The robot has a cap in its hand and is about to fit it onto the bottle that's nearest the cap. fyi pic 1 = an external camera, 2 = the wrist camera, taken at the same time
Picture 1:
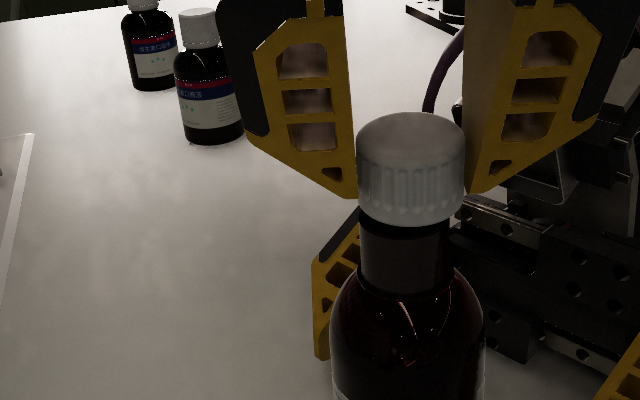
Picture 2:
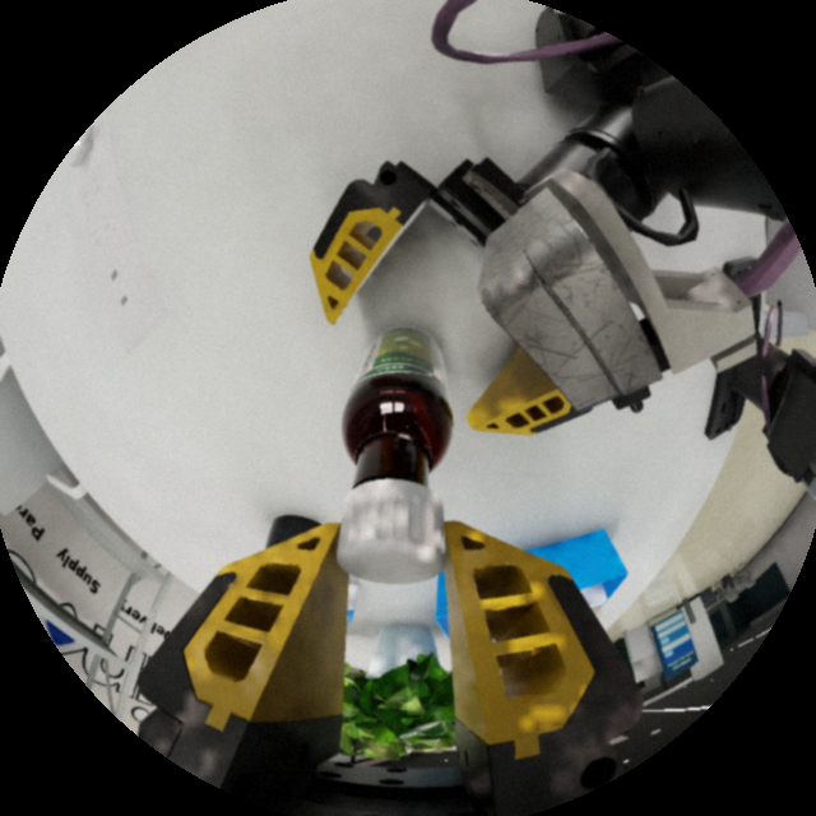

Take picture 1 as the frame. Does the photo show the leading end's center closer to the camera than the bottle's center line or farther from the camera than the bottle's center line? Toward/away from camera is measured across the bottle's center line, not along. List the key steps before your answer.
Picture 1: leading end at (409, 196), bottle at (403, 216)
Picture 2: leading end at (394, 508), bottle at (389, 502)
Let g be the gap along the axis, d the offset away from picture 1's camera, and s the offset to the right in picture 1
s ≈ 1.8 mm
In picture 1 it looks 5.6 mm out along the axis: 0.86 g + 0.5 d = 5.6
In picture 2 it looks 1.9 mm out along the axis: 0.78 g - 0.63 d - 0.05 s = 1.9
Solving: g = 4.9 mm, d = 2.9 mm
Answer: farther
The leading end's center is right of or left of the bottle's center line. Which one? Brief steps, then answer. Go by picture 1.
Leading end at (409, 196), bottle at (403, 216)
Gap along the axis ≈ 4.8 mm
Pushed straight on, it lands at (410, 211)
Its miss has a component of 6.5 px right
Scale that way ≈ 3.54 px/mm
Offset = 6.5 / 3.54 = 1.8 mm
Answer: right
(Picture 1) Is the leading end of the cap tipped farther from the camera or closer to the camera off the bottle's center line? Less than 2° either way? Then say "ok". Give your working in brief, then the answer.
If it were straight, the cap would be seen about 61° from end-on
It's seen about 56° from end-on
Its rear end leans 61 - 56 = 5° closer to the camera, so its leading end points farther from the camera
Answer: farther
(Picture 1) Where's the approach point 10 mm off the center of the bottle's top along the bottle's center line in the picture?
(403, 184)
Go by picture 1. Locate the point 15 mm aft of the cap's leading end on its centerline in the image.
(409, 150)
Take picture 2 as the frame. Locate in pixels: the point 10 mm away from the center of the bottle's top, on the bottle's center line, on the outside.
(386, 527)
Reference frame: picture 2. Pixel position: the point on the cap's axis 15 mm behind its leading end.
(391, 553)
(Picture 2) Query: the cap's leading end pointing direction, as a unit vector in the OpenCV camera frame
[0.02, -0.61, 0.79]
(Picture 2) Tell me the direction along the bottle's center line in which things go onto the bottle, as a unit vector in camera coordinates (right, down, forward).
[0.03, -0.54, 0.84]
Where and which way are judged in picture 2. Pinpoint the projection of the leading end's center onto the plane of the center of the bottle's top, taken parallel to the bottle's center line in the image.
(395, 496)
